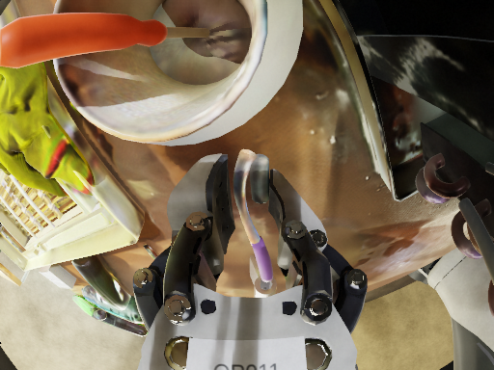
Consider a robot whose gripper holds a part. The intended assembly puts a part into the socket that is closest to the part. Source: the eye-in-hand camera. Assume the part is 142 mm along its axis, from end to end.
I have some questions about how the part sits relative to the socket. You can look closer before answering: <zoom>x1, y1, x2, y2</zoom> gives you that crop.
<zoom>210, 220, 310, 320</zoom>
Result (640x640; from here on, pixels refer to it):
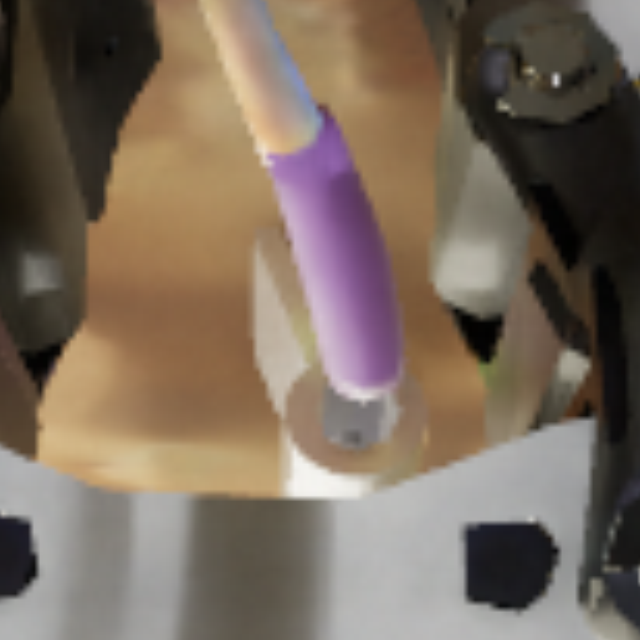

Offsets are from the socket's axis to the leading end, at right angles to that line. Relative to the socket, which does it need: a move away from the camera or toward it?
away

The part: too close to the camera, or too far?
Too close

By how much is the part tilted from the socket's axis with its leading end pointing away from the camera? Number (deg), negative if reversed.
3

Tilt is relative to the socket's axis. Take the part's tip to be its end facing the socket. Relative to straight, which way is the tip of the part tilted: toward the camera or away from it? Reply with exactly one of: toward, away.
away

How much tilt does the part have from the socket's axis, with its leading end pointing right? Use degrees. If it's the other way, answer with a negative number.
8

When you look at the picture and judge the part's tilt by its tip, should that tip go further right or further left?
The tip should go further left.
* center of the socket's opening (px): (356, 412)
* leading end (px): (365, 366)
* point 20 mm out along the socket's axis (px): (363, 356)
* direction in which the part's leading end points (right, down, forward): [0.16, 0.77, 0.61]
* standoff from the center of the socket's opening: 21.5 mm
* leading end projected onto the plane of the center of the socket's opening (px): (358, 426)
